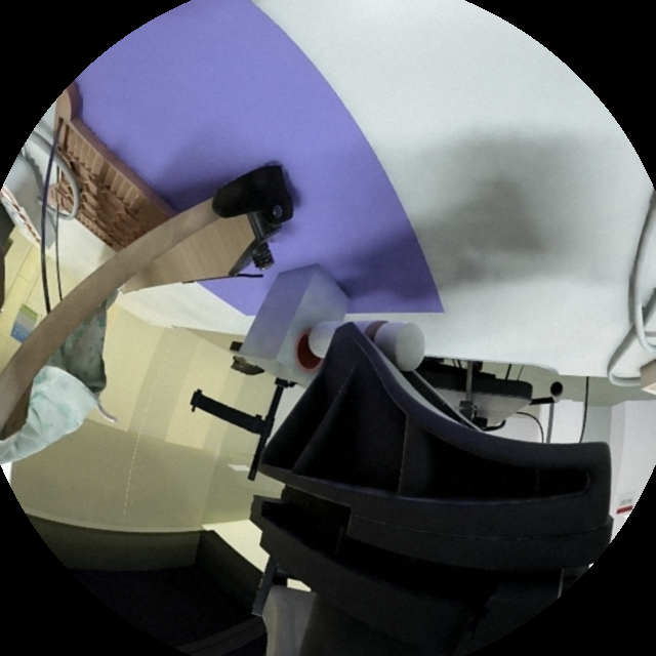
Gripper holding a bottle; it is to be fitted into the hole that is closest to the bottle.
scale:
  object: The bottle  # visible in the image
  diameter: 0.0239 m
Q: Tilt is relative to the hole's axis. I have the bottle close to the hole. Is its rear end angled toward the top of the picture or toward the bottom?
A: Bottom
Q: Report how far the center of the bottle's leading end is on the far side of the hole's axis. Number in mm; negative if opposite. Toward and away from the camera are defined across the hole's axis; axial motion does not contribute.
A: +5.8
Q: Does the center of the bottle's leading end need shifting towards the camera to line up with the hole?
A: Yes
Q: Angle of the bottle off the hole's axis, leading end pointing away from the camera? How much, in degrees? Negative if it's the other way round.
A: +19
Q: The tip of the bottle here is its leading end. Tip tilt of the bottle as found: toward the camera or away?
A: As found, the tip is tilted 19° away from the camera.
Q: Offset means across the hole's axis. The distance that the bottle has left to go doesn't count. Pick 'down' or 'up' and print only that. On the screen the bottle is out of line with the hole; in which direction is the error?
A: up
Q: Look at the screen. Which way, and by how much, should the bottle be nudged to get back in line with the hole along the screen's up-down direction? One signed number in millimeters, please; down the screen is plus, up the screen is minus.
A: +7.7 mm
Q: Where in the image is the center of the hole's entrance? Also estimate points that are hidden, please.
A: (310, 350)
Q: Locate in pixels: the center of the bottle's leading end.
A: (321, 339)
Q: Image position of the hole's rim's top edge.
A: (311, 332)
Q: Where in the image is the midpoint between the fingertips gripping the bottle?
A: (360, 334)
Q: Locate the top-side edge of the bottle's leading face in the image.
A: (323, 322)
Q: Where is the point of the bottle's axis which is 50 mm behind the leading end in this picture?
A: (369, 343)
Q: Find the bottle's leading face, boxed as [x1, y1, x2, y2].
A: [306, 322, 336, 356]
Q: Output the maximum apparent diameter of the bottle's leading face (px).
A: 34 px
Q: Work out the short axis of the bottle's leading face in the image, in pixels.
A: 30 px
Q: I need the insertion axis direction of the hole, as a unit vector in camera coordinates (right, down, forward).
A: [-0.77, 0.00, 0.64]
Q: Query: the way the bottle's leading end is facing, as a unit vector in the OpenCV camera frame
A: [-0.51, 0.00, 0.86]
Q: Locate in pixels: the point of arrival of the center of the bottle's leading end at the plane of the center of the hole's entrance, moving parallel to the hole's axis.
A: (317, 339)
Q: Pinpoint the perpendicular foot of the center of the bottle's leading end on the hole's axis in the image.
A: (315, 350)
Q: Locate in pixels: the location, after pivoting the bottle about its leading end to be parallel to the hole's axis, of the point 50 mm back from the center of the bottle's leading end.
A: (388, 341)
